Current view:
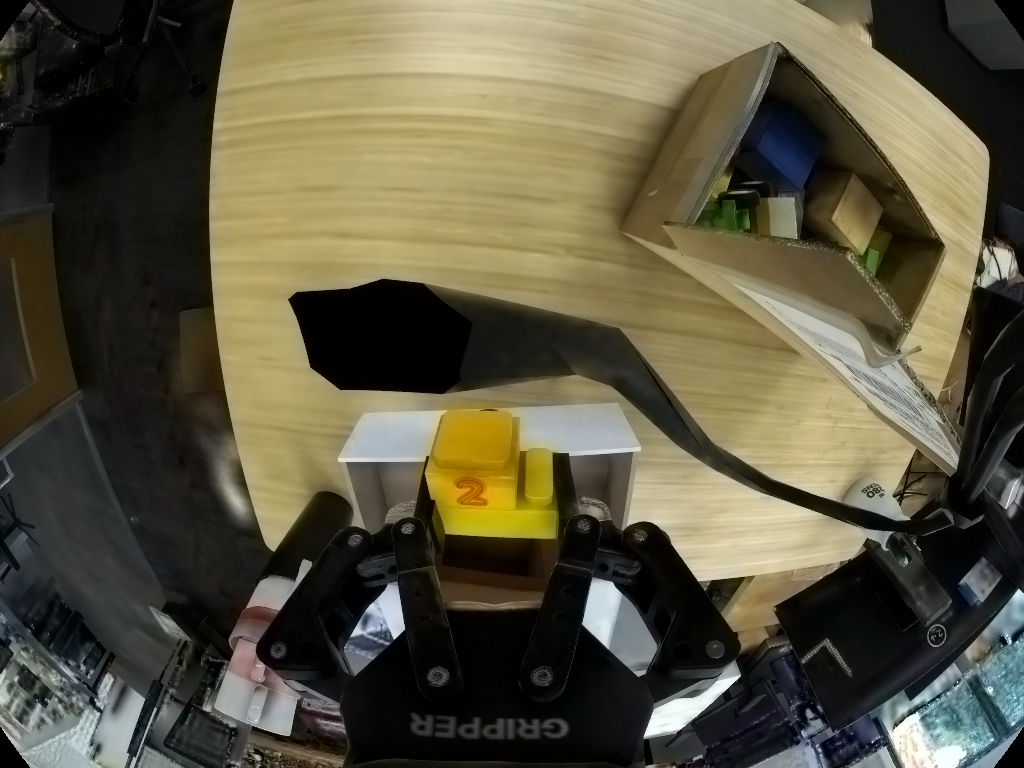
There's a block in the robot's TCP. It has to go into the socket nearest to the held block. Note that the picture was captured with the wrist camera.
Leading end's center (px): (500, 506)
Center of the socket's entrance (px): (494, 547)
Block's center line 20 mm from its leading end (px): (498, 476)
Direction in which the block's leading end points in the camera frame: [0.02, 0.80, 0.59]
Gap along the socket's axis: 36.1 mm
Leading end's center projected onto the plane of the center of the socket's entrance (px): (484, 561)
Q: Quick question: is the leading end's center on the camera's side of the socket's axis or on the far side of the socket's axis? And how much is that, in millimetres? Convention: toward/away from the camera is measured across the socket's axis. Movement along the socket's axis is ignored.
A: 11.2 mm to the camera's side
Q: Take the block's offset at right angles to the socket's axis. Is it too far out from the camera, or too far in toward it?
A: Too far in toward the camera, 11.2 mm.
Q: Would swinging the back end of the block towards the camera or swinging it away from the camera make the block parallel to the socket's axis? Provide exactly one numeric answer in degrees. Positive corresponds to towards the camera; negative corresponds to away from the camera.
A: -15
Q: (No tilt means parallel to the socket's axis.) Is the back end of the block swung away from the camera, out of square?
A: No
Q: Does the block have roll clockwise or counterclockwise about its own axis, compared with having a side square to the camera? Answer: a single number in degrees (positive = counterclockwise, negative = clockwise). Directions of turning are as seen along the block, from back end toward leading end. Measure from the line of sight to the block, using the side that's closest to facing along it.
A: -7
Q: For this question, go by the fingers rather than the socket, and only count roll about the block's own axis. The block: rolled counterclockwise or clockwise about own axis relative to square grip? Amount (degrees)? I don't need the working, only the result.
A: 4° clockwise
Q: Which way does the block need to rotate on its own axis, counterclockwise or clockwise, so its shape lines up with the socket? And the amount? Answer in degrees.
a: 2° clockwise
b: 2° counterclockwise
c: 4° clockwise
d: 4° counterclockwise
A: d
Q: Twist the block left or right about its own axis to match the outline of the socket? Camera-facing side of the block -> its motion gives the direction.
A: Right
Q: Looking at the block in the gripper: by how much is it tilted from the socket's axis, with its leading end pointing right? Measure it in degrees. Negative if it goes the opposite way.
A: +12
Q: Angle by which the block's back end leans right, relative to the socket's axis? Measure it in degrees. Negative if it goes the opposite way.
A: -12
